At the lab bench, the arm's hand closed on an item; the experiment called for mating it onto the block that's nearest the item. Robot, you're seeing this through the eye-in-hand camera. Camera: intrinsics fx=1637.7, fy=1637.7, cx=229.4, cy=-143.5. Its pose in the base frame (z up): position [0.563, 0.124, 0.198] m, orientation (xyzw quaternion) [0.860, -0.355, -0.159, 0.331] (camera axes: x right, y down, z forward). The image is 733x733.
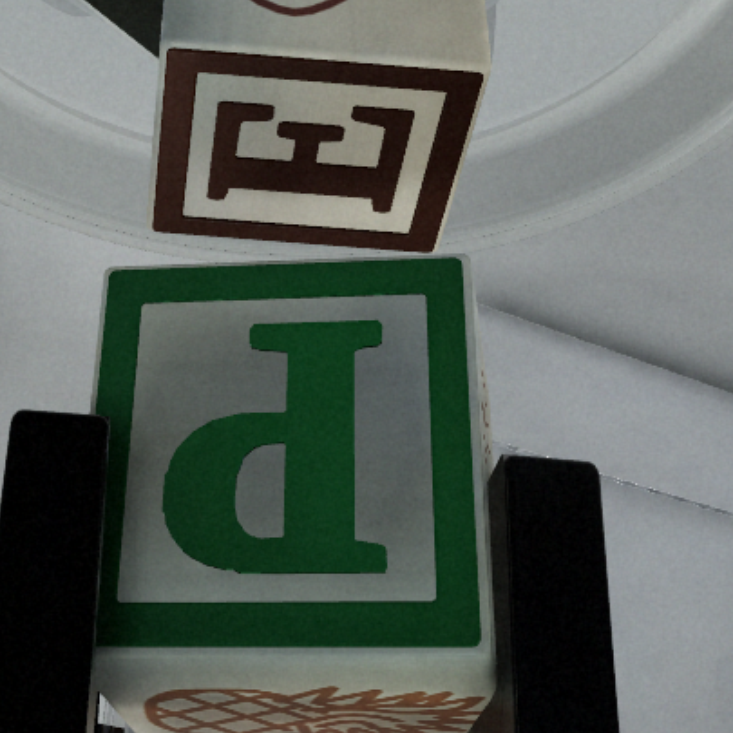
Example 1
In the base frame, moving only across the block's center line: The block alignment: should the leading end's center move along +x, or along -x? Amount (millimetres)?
+x, 0.3 mm
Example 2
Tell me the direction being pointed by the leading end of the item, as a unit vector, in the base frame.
[0.09, 0.08, -0.99]
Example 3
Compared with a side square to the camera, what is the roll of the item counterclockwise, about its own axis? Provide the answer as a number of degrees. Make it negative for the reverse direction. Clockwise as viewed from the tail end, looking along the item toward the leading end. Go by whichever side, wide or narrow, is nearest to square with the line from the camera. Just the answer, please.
+8
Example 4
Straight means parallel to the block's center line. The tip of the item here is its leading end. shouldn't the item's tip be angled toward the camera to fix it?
no
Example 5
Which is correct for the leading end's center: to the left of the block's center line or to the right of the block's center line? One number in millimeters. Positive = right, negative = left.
0.0
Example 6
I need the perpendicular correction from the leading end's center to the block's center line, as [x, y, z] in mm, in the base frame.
[0.3, 0.3, 0.0]
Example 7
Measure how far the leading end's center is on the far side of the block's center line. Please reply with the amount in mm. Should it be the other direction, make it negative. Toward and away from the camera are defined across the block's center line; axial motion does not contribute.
+0.4
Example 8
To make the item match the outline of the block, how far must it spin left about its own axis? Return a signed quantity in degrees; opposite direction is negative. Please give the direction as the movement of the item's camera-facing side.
-14
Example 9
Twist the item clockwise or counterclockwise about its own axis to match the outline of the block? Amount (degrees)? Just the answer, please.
clockwise, 14°
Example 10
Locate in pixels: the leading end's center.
(307, 334)
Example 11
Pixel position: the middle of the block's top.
(308, 158)
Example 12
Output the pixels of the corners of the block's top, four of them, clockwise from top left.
(158, 43), (495, 70), (439, 259), (143, 236)
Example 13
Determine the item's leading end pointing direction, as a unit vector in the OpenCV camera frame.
[0.05, -0.76, 0.64]
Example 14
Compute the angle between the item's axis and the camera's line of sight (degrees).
66°
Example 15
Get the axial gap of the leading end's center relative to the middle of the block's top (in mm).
18.2 mm
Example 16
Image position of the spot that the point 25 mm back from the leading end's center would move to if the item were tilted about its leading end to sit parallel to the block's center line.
(306, 632)
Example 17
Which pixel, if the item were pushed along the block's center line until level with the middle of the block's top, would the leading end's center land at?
(308, 161)
